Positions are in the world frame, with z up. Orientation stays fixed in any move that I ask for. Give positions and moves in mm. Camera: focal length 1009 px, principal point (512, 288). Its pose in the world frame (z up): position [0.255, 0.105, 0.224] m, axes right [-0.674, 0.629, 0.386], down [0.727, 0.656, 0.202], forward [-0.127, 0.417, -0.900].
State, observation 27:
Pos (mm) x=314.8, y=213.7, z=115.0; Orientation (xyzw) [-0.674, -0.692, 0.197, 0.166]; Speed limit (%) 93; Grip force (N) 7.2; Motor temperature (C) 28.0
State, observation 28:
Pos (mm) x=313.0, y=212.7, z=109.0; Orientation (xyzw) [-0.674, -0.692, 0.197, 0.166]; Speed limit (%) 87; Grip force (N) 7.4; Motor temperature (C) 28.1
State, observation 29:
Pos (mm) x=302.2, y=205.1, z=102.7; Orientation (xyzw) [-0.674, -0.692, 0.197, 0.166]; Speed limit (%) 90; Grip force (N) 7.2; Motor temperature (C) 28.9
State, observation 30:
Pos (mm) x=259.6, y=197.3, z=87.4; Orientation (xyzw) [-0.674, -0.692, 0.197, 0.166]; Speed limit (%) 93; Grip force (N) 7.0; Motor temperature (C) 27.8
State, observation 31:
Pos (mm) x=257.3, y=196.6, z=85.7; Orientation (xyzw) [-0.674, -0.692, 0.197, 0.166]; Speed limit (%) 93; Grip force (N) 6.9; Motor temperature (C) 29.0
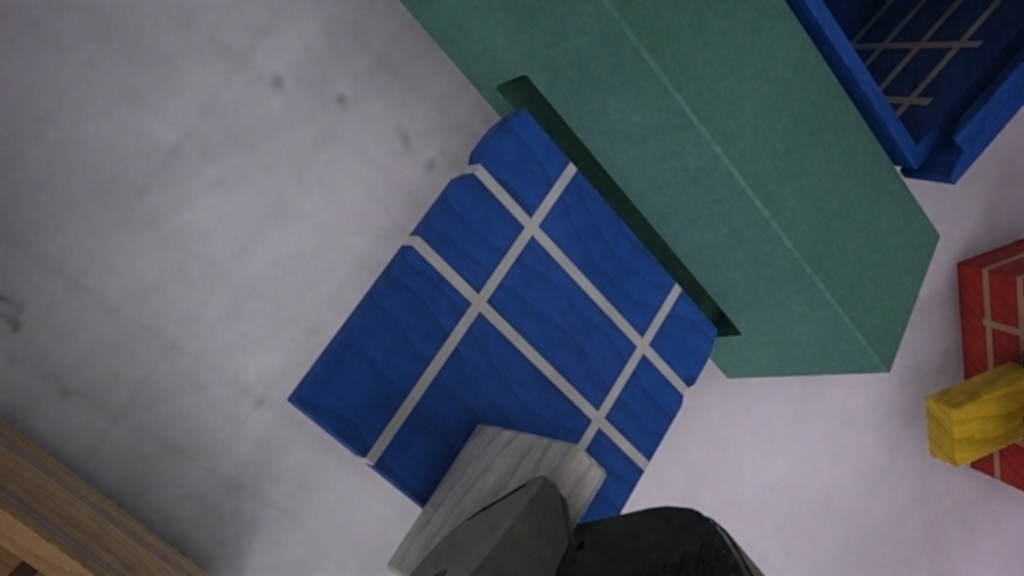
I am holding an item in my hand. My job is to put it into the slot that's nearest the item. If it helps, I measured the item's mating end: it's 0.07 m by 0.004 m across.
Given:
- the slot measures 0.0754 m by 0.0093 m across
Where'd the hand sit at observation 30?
x=259.6, y=197.3, z=87.4
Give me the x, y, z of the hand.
x=257.3, y=196.6, z=85.7
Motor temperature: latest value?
29.0 C
